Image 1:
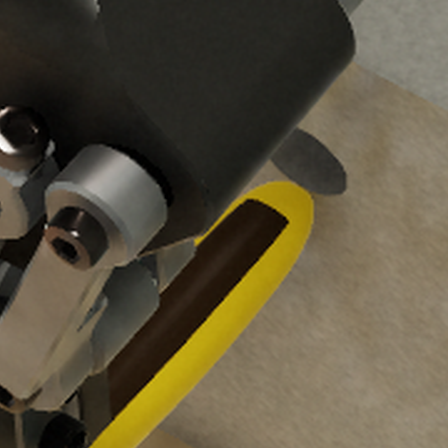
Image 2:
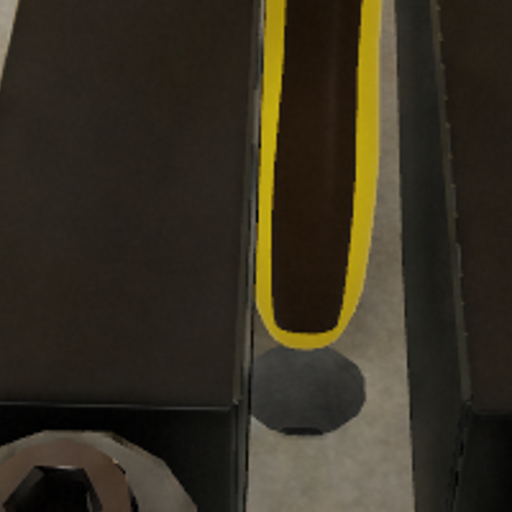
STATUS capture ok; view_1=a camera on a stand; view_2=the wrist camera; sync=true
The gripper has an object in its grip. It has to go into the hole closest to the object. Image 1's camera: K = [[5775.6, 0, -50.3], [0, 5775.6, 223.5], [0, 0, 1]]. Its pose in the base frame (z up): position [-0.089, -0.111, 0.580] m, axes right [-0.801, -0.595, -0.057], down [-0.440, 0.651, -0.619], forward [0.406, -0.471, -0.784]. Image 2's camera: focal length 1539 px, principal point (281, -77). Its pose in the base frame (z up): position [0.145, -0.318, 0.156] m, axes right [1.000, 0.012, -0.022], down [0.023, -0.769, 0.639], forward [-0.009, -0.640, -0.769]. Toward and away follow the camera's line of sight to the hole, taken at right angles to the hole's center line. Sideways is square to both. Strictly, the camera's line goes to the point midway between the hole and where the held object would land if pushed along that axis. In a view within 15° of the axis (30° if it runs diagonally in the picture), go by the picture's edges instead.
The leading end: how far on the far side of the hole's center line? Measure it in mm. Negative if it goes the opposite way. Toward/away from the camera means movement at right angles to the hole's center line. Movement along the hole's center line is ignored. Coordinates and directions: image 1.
4.6
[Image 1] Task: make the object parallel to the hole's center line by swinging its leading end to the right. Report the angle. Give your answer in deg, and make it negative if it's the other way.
0
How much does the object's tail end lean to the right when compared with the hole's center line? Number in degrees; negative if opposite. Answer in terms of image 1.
0
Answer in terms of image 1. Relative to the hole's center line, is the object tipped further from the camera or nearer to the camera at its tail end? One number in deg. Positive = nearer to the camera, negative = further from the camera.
-1
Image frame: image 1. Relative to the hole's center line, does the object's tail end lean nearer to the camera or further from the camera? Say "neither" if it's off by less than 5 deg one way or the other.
neither
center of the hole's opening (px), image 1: (302, 158)
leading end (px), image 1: (298, 191)
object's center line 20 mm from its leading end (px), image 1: (195, 308)
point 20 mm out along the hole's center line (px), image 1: (201, 274)
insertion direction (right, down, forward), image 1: [0.60, -0.65, 0.47]
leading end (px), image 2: (304, 338)
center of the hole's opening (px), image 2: (302, 388)
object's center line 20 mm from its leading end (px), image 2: (311, 204)
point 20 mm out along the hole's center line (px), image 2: (307, 258)
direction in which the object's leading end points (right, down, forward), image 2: [-0.02, 0.78, 0.62]
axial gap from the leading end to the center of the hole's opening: 0.9 mm
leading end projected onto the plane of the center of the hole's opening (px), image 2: (303, 343)
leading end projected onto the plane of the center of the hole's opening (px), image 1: (302, 186)
